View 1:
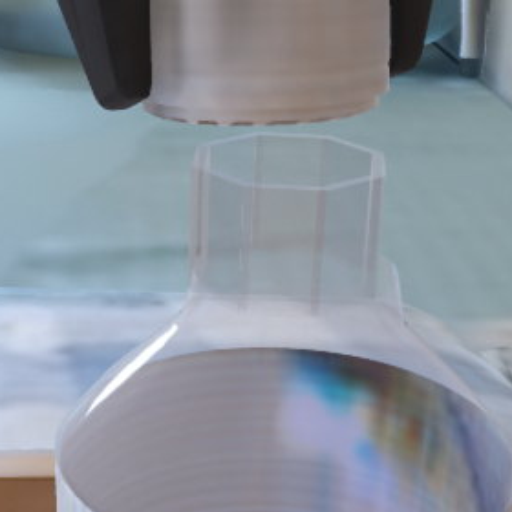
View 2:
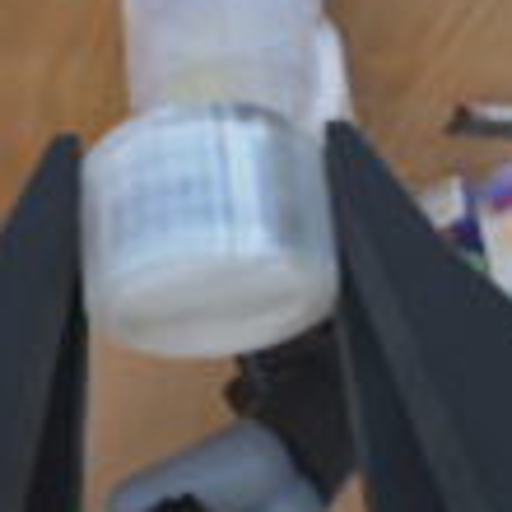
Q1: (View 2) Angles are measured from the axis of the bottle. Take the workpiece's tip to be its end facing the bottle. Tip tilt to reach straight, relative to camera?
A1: 7° toward the camera.

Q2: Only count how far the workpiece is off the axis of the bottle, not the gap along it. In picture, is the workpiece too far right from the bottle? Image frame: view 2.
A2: No
